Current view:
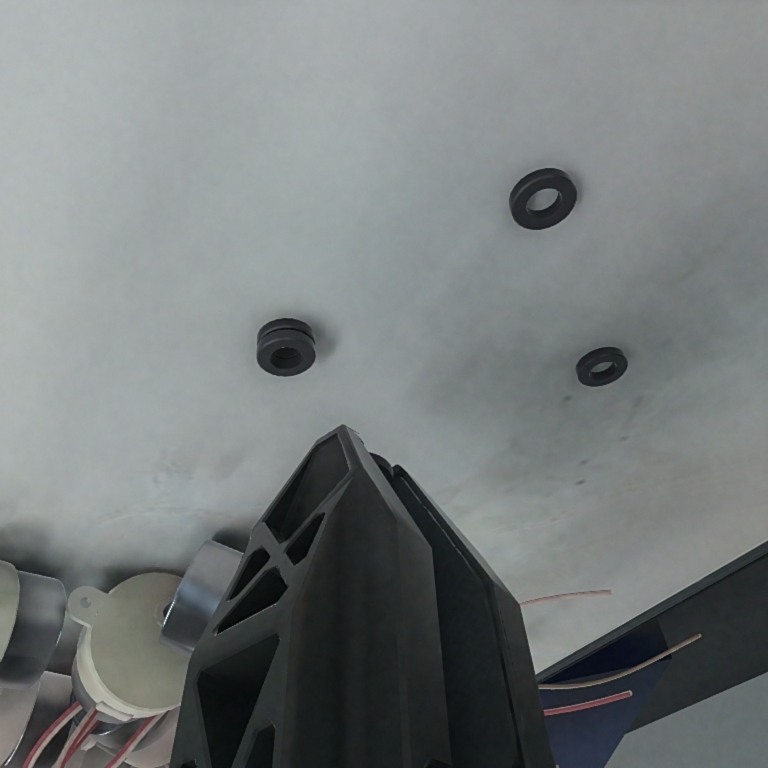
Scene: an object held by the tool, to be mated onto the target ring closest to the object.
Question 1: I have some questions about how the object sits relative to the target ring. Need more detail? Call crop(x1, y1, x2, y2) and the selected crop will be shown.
crop(150, 230, 470, 550)
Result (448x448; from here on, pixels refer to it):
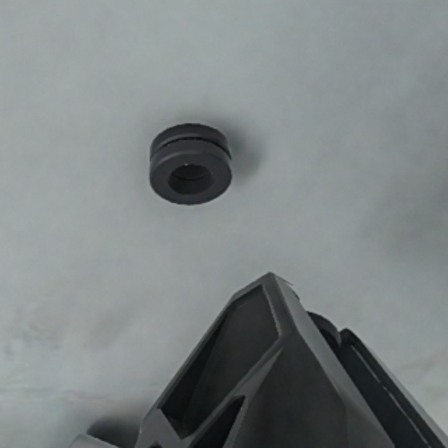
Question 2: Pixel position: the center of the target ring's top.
[190, 180]
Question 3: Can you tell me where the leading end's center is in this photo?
[299, 336]
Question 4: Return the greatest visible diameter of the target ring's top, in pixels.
83 px
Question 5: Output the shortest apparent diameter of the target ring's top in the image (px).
54 px
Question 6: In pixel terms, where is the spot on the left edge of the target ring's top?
[149, 184]
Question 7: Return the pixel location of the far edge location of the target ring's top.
[195, 206]
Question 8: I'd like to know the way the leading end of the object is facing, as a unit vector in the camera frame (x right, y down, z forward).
[0.06, -0.68, 0.73]
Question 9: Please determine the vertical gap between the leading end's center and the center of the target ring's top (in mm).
15.6 mm
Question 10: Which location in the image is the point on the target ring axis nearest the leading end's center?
[197, 291]
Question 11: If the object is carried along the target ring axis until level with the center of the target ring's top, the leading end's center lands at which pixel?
[285, 229]
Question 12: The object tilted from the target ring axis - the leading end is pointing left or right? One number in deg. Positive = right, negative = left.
11.1
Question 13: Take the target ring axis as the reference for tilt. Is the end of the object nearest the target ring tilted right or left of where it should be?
right
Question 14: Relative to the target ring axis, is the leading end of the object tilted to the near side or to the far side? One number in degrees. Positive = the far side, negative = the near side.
7.9
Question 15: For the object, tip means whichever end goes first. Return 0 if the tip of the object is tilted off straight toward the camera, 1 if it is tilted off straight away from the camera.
1
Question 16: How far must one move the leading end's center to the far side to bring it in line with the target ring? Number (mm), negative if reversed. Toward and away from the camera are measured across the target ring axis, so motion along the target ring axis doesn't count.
-10.9
